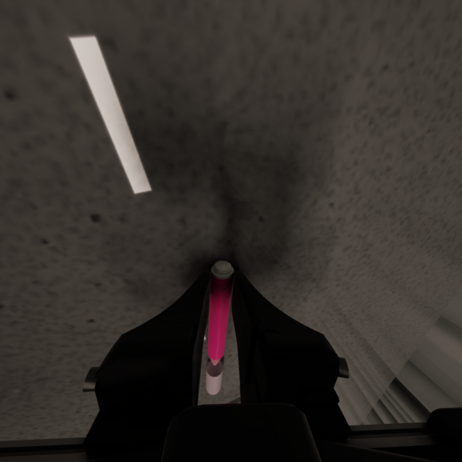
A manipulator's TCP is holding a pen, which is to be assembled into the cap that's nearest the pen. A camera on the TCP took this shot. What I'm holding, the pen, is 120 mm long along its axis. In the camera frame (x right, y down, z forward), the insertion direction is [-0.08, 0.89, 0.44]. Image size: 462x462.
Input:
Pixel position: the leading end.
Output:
(214, 364)

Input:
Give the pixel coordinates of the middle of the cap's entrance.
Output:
(214, 367)

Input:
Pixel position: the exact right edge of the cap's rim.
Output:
(222, 367)

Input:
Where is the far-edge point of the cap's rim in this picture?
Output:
(215, 358)

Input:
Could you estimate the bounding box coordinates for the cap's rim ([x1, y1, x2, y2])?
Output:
[207, 358, 222, 376]

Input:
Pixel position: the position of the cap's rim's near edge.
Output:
(214, 376)

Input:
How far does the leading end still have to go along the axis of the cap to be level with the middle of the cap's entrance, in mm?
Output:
1 mm

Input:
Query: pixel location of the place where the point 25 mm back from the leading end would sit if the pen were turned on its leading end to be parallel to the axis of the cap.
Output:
(215, 348)

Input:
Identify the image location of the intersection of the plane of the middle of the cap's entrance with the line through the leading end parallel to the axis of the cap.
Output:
(214, 364)

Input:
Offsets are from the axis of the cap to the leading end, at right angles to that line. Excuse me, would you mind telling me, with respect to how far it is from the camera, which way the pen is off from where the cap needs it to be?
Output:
Too far from the camera

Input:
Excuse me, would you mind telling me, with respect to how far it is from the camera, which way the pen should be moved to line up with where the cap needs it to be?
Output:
Nearer the camera
